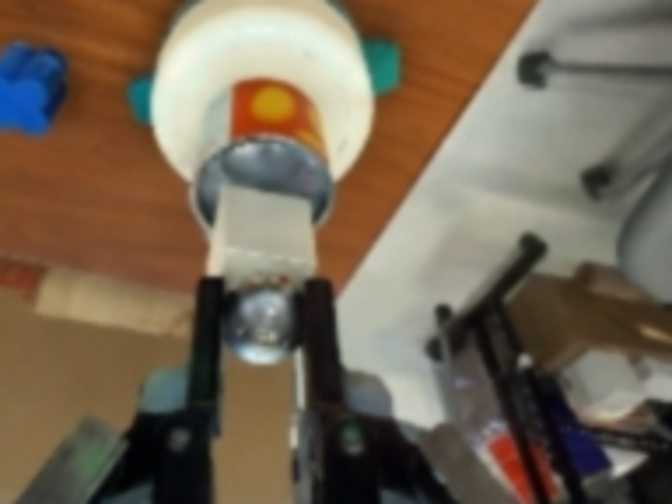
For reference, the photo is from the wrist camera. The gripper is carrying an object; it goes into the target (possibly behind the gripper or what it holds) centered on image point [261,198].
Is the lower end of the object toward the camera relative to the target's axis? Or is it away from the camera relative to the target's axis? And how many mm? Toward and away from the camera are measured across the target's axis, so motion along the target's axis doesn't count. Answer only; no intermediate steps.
Toward, 3 mm

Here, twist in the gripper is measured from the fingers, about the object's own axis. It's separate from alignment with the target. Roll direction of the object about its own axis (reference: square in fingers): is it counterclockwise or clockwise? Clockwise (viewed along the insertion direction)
Clockwise

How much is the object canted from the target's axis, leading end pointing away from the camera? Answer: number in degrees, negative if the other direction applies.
20.6

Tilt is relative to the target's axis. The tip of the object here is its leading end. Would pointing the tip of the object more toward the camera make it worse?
No

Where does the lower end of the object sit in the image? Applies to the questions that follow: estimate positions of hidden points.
(257, 230)

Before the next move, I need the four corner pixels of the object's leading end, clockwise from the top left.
(222, 182), (309, 198), (290, 276), (207, 261)

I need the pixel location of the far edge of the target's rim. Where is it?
(262, 244)

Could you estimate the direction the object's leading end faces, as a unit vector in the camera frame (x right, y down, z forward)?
[-0.01, -0.33, 0.95]

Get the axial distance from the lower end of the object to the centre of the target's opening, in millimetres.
25 mm

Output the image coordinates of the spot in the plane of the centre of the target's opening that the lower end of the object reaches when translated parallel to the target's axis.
(257, 193)
